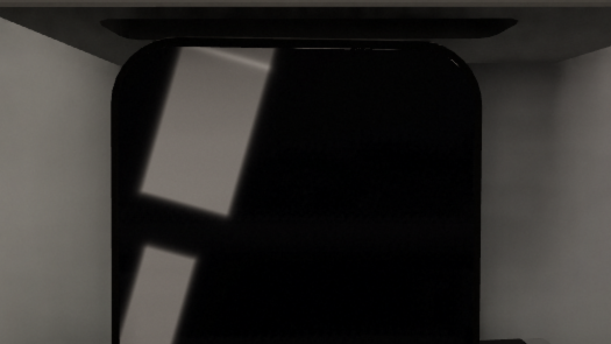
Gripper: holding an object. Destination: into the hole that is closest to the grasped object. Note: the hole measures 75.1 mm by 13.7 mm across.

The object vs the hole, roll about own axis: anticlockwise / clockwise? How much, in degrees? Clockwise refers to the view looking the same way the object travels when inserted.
0 deg
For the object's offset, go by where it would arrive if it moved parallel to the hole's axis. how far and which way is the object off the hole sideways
2.5 mm left
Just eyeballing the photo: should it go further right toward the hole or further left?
It should go further right.
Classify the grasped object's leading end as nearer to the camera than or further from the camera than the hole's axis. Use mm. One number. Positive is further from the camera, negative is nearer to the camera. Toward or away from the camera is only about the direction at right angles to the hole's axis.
4.6
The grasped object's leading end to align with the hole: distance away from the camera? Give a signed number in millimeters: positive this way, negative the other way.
-4.6
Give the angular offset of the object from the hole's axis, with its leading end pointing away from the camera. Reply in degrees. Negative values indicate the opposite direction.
0
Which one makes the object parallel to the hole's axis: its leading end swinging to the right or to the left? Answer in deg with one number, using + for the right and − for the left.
-1
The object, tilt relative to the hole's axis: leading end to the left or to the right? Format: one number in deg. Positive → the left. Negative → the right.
-1
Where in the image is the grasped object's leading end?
(300, 41)
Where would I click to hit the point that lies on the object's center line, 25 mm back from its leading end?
(300, 165)
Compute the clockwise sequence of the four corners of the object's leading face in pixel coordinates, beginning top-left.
(145, 32), (450, 37), (434, 48), (163, 44)
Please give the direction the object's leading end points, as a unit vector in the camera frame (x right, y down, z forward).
[0.00, -1.00, -0.01]
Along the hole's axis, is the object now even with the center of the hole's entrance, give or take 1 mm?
yes
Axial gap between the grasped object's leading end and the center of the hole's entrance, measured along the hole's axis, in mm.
1.0 mm
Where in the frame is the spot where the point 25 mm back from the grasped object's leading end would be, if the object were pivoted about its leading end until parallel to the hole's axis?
(302, 165)
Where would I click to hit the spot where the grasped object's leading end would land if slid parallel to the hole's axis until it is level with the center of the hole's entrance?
(300, 36)
